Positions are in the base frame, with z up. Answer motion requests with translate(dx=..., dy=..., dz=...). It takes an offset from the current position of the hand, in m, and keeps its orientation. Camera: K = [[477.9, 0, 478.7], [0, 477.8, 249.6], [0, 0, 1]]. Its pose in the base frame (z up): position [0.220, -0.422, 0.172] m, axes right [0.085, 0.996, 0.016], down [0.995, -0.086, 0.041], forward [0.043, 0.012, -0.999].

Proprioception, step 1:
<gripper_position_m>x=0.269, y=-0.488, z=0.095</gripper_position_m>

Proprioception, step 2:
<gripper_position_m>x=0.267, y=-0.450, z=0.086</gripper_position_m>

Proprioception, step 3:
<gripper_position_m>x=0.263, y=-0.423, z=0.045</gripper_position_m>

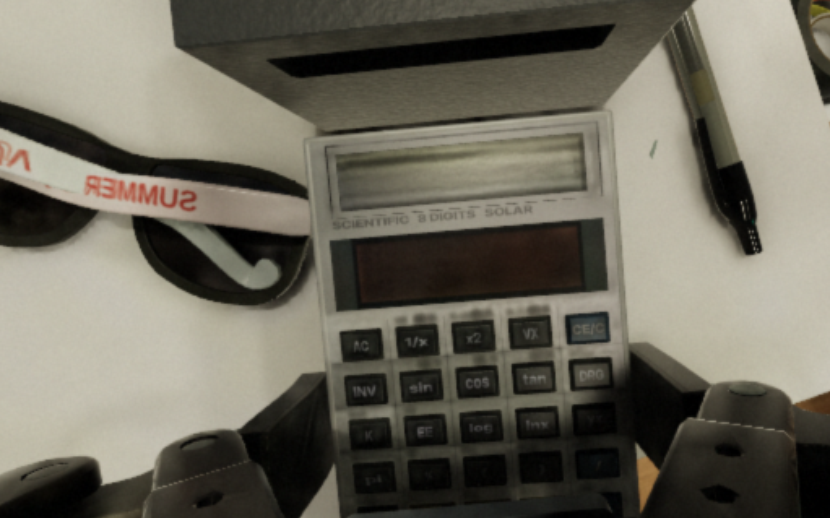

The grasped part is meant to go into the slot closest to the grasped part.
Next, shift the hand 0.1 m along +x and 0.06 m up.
translate(dx=0.100, dy=0.000, dz=0.060)
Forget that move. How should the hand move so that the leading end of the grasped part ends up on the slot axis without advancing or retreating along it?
translate(dx=0.000, dy=-0.002, dz=0.007)
